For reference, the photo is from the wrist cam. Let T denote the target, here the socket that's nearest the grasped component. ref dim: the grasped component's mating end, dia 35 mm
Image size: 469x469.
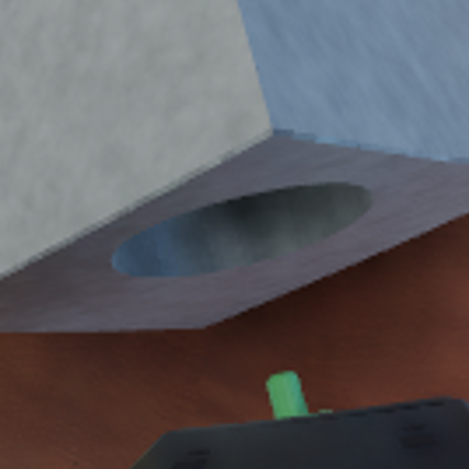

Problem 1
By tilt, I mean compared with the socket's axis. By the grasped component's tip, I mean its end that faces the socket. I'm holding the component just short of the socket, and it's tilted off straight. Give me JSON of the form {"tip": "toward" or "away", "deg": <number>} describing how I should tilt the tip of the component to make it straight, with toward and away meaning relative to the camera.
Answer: {"tip": "toward", "deg": 6}
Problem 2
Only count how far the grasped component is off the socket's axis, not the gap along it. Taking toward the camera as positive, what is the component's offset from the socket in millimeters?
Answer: 9 mm
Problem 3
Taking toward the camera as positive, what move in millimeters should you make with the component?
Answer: -9 mm
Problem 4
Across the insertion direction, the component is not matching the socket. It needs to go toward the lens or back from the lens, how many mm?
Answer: Back from the lens, 9 mm.
